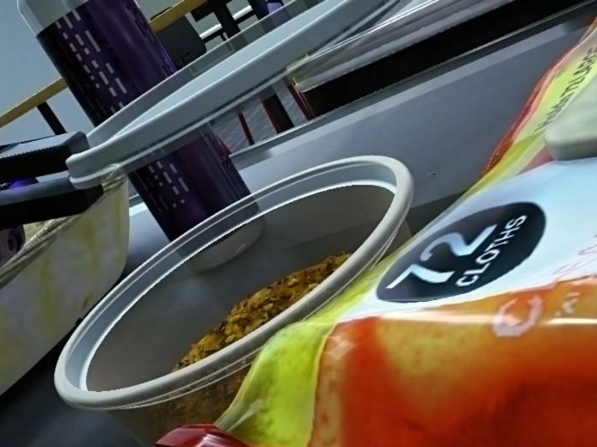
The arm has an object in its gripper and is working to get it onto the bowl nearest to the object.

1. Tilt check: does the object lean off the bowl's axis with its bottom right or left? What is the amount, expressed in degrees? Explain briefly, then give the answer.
Bottom at (253, 70)
10 mm back along its center line: (235, 40)
If it were straight, that would be at (236, 39)
The difference has a component of 0.4 px left
At about 3.5 px/mm, that's 0.4 / 3.5 = 0.1 mm
Its top leans asin(0.1 / 10) = 1° that way, so its bottom points right
So: right, 1 degree
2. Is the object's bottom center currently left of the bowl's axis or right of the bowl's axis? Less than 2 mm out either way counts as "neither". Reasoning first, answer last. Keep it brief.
Bottom at (253, 70), bowl at (224, 261)
Gap along the axis ≈ 41.7 mm
Pushed straight on, it lands at (321, 190)
Its miss has a component of 119.5 px right
Scale that way ≈ 3.32 px/mm
Offset = 119.5 / 3.32 = 36.0 mm
So: right
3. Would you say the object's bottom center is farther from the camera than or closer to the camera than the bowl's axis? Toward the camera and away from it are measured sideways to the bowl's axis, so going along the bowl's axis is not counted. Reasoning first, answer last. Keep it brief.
Bottom at (253, 70), bowl at (224, 261)
Gap along the axis ≈ 41.7 mm
Pushed straight on, it lands at (321, 190)
Its miss has a component of 11.2 px farther from the camera
Scale that way ≈ 0.96 px/mm
Offset = 11.2 / 0.96 = 11.7 mm
So: farther
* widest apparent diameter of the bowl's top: 416 px
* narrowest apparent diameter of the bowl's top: 126 px
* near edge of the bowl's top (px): (247, 342)
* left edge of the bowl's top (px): (53, 364)
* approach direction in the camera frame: [0.50, 0.81, 0.31]
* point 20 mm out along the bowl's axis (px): (188, 205)
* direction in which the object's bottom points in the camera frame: [0.50, 0.81, 0.31]
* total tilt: 1 degree
